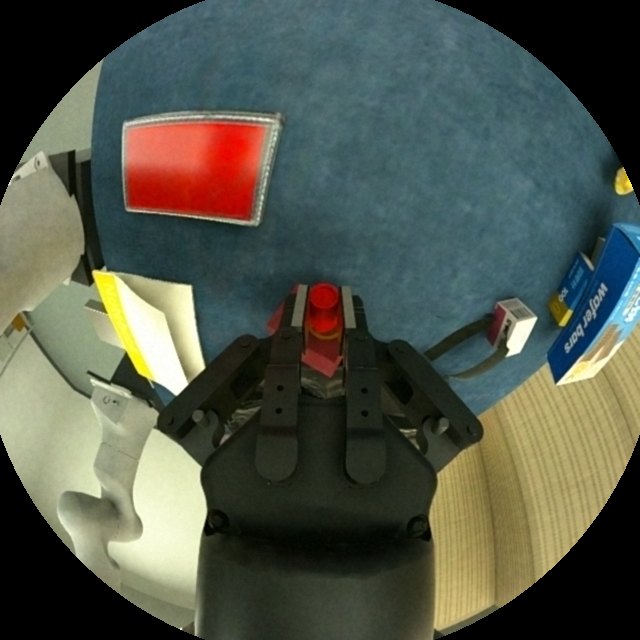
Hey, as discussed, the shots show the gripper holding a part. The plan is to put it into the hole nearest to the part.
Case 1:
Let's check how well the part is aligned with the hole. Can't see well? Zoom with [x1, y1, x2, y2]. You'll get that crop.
[280, 280, 380, 380]
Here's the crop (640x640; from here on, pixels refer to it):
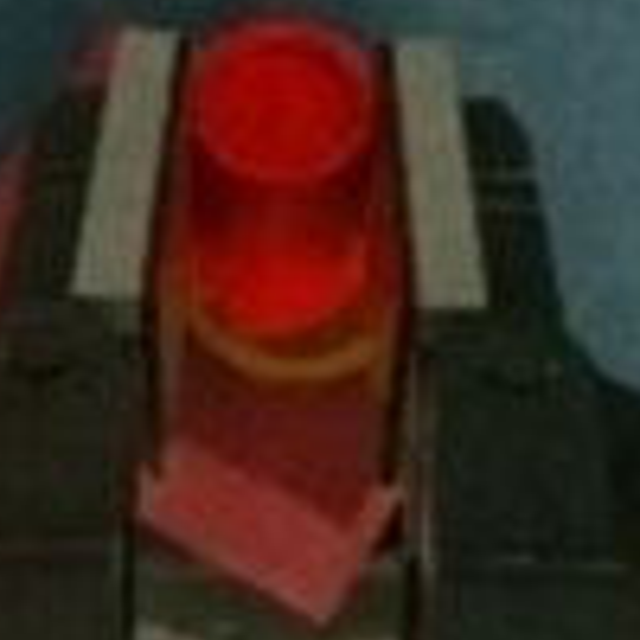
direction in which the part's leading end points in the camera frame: [-0.01, 0.47, 0.88]
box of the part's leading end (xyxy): [194, 191, 357, 335]
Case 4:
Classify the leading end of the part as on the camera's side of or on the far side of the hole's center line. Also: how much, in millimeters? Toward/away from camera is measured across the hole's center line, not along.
camera's side, 2.9 mm
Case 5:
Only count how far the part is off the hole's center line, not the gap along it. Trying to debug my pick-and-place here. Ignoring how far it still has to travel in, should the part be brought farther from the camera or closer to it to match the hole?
Farther
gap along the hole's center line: 6.6 mm
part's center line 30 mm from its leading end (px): (281, 104)
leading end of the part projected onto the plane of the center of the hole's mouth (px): (274, 289)
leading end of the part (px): (275, 261)
